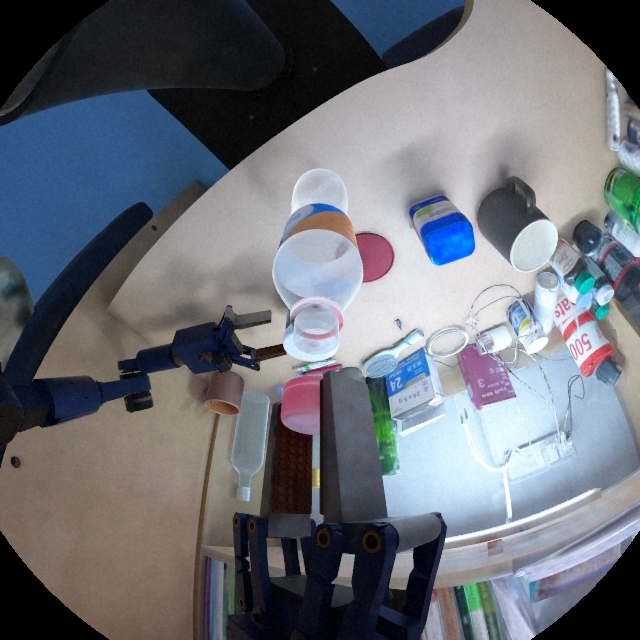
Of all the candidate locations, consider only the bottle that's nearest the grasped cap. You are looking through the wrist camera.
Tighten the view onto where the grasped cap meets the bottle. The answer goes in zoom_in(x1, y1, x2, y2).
zoom_in(210, 290, 380, 460)
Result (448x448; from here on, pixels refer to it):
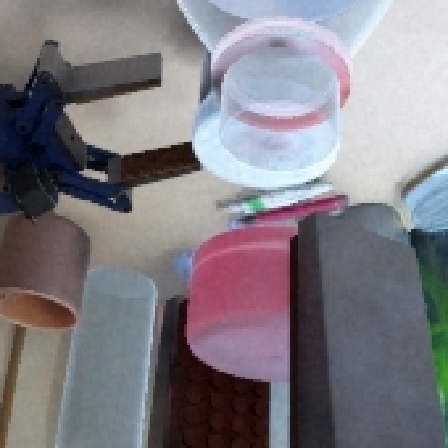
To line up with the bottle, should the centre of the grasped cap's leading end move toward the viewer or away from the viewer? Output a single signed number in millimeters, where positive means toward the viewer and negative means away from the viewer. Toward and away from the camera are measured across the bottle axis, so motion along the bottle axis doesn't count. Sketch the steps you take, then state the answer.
Leading end at (281, 269), bottle at (279, 139)
Gap along the axis ≈ 33.2 mm
Pushed straight on, it lands at (283, 126)
Its miss has a component of 13.0 px toward the viewer
Scale that way ≈ 2.97 px/mm
Offset = 13.0 / 2.97 = 4.4 mm
=> -4.4
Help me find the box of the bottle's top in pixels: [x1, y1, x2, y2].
[218, 98, 341, 174]
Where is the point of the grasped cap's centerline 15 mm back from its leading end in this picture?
(276, 346)
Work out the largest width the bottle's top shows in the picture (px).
123 px
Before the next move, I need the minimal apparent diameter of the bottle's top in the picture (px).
75 px
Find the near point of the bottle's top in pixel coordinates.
(280, 98)
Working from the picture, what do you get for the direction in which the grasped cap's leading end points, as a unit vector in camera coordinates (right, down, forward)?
[0.05, -0.72, 0.69]
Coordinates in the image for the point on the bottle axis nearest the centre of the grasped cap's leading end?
(276, 280)
